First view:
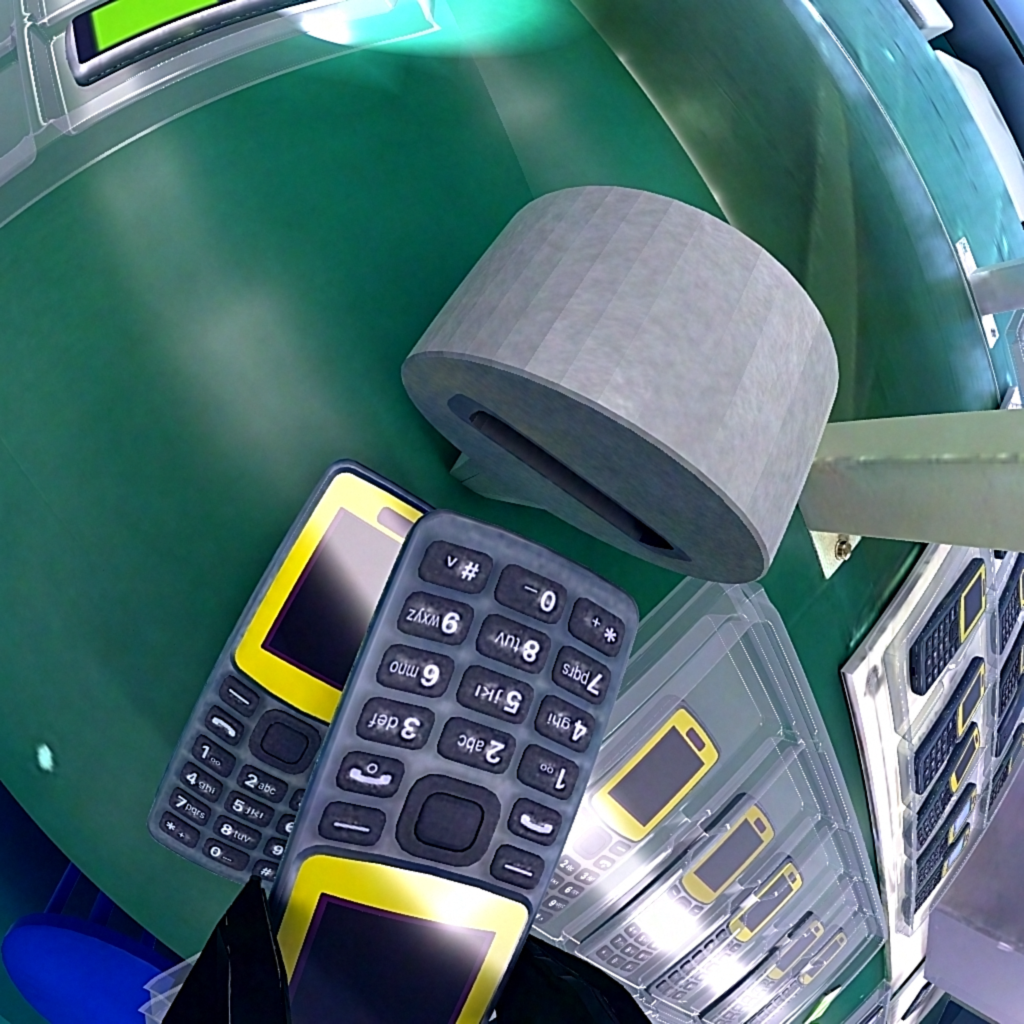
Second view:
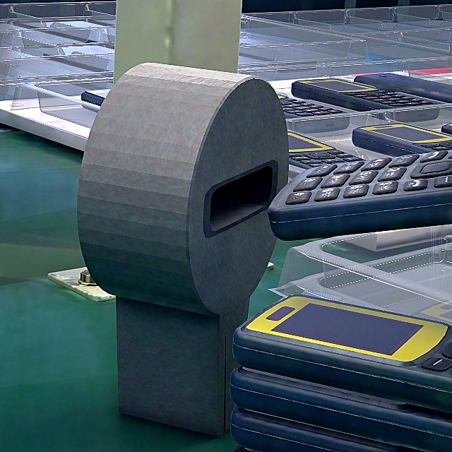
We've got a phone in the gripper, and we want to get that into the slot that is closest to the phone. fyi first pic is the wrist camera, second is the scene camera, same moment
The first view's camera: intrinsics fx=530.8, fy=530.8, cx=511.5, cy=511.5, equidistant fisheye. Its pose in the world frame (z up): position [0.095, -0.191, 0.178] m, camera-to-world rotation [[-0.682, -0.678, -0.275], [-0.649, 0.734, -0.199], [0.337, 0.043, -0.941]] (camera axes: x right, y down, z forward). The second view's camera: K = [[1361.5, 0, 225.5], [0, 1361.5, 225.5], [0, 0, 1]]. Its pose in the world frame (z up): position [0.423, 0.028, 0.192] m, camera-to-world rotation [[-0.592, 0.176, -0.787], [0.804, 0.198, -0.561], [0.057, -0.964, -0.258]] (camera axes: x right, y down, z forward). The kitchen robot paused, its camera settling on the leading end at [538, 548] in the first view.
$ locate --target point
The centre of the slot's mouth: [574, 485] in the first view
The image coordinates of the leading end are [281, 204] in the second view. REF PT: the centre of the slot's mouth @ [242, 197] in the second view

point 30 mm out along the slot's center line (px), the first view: [497, 619]
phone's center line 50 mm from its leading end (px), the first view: [447, 797]
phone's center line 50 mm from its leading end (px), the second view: [430, 187]
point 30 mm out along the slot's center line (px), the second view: [326, 211]
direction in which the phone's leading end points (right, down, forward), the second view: [-0.92, 0.10, 0.37]
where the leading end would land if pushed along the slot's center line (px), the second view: [242, 197]
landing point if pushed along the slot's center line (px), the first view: [574, 485]
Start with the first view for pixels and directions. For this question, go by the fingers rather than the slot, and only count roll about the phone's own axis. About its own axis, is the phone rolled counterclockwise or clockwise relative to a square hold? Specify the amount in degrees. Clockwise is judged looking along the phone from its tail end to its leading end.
counterclockwise, 9 degrees
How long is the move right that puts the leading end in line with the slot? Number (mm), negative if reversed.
0.1
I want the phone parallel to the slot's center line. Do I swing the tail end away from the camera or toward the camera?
away
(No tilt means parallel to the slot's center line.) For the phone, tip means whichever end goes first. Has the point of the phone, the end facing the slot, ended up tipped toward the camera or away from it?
Away from it
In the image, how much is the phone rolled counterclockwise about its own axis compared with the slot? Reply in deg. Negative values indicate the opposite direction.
7
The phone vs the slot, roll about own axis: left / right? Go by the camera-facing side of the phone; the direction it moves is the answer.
left
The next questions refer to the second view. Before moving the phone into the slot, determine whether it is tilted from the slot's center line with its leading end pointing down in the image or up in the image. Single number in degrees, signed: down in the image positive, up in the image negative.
15
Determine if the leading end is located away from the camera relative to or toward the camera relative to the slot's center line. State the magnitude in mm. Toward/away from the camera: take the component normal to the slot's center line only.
toward, 0.1 mm
